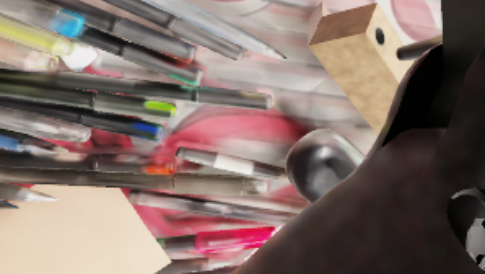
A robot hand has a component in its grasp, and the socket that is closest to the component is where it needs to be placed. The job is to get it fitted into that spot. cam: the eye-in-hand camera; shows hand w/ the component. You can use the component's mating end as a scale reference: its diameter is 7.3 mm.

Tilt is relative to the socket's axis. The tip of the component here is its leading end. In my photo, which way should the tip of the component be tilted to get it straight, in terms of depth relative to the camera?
Toward the camera

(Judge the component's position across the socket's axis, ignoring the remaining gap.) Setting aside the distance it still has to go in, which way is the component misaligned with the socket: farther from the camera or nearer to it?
Nearer

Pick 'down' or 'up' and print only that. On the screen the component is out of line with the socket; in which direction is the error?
down

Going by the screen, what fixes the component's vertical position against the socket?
Bring it higher

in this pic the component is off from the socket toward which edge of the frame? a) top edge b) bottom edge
b
